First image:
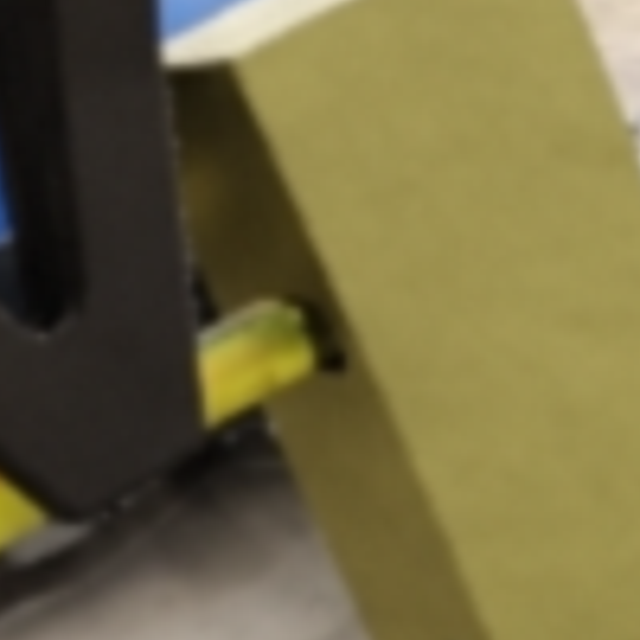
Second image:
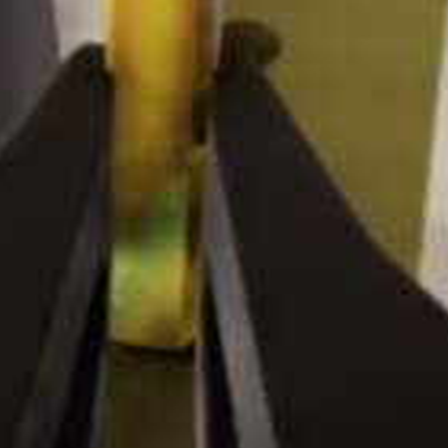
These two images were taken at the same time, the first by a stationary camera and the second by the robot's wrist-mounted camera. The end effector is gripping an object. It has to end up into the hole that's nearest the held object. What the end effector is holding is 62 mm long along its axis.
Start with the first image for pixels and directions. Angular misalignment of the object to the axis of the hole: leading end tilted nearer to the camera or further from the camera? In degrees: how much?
0°
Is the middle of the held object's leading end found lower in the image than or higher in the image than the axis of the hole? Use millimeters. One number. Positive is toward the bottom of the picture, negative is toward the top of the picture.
-1.4
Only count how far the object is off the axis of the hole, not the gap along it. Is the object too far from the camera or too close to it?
Too close to the camera, by 1.8 mm.
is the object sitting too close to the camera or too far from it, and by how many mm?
too close to the camera, 1.8 mm
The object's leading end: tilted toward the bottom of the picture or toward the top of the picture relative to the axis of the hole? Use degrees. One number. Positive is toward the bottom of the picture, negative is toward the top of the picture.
+1
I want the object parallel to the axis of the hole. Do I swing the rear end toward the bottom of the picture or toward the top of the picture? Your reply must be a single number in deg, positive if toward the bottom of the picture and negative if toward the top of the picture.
+1
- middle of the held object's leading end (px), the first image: [295, 328]
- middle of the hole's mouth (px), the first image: [315, 335]
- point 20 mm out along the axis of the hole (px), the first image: [128, 447]
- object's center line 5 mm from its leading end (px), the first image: [248, 355]
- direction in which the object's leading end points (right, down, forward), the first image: [0.85, -0.47, 0.25]
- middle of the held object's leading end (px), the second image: [152, 323]
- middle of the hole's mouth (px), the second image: [171, 324]
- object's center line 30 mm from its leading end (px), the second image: [162, 60]
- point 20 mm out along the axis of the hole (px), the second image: [177, 158]
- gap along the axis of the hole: 2.0 mm
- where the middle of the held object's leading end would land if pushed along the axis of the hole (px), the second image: [151, 338]
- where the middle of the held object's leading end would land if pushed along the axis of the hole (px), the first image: [313, 317]
